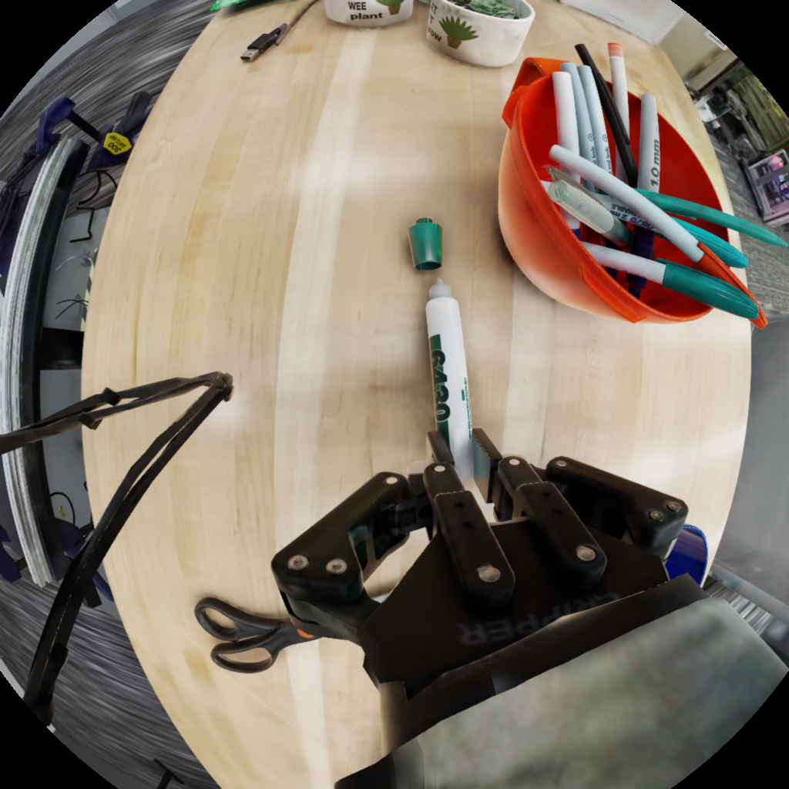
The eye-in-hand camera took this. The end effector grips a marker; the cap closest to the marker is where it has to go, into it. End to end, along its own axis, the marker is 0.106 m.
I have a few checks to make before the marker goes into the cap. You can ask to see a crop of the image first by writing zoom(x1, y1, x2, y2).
zoom(380, 240, 510, 370)
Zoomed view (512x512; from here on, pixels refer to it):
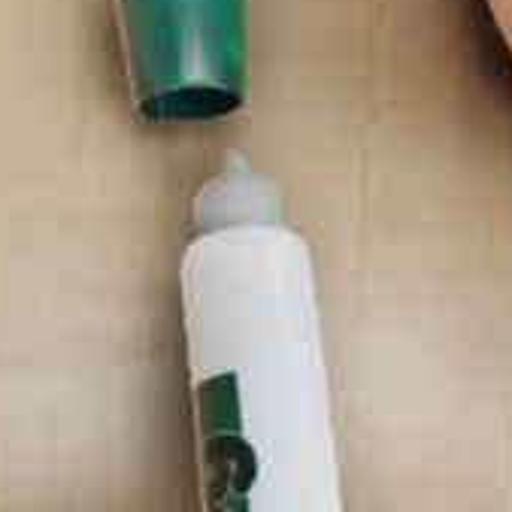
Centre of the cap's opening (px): (190, 104)
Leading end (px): (230, 150)
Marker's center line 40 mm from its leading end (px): (263, 426)
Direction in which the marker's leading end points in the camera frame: [-0.07, -0.99, 0.12]
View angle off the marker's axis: 64 deg
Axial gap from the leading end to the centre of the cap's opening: 5.9 mm
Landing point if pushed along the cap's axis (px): (227, 110)

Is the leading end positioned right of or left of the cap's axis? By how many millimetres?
Right, 5.0 mm

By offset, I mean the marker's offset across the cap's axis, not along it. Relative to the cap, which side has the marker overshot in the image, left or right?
Right

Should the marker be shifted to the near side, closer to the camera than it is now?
Yes

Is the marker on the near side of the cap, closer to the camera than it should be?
No

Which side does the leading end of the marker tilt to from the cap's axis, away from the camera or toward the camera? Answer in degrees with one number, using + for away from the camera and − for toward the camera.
10

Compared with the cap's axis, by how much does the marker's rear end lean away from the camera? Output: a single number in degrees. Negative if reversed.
-10

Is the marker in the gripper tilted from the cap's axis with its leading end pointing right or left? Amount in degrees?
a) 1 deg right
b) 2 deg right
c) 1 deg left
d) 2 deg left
d
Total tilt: 10 deg
